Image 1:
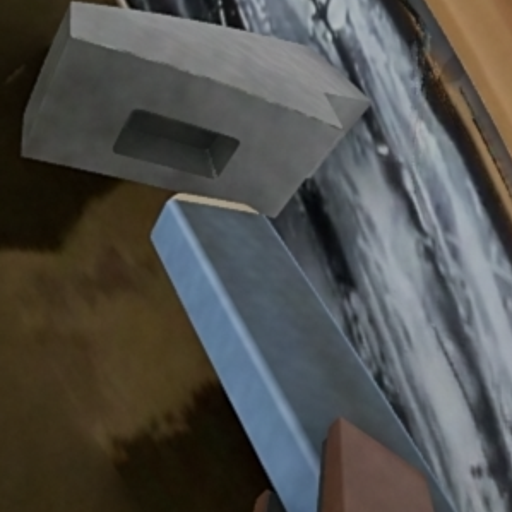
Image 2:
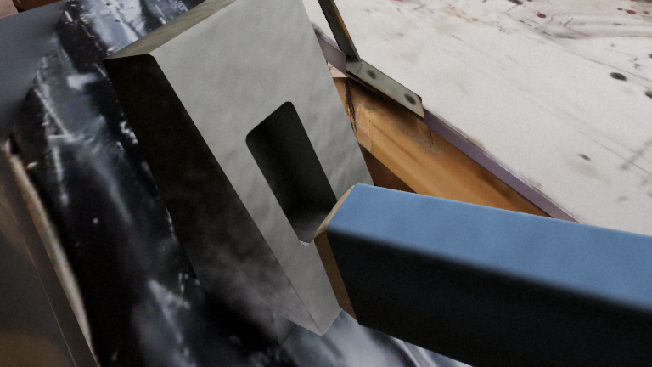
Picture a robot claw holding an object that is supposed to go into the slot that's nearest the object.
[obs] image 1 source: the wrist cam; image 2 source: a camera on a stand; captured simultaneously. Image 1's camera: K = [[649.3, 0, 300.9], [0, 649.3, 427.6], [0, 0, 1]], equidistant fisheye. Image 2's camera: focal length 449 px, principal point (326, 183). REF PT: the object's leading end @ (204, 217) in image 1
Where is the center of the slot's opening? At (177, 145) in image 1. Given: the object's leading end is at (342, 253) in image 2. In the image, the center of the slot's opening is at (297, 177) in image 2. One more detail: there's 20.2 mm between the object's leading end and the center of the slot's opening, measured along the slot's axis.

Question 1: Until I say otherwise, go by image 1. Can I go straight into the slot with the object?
No. Swing the object's rear end 11° left, pivoting on its leading end. Shift the object 3 mm left and 17 mm closer to the camera. Then push it straight in.
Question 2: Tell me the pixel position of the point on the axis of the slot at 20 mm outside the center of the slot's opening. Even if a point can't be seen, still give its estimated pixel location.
(185, 182)
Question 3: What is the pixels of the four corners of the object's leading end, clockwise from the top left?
(172, 191), (253, 206), (233, 241), (153, 230)
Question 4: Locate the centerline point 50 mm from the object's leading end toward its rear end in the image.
(266, 323)
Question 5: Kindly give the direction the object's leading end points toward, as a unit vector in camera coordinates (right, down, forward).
[-0.44, -0.79, 0.43]
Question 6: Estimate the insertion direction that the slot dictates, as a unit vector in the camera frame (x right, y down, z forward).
[-0.26, -0.86, 0.44]
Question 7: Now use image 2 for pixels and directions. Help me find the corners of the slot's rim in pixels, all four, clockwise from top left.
(242, 137), (290, 97), (340, 208), (304, 249)
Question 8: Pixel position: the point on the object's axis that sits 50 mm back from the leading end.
(560, 314)
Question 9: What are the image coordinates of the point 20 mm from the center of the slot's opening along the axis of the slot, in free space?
(351, 186)
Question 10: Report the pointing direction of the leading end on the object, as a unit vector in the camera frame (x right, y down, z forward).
[-0.84, -0.16, 0.53]
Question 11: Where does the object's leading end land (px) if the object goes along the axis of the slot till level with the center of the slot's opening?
(289, 236)
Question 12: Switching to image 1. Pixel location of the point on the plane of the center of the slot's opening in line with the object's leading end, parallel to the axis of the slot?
(194, 179)
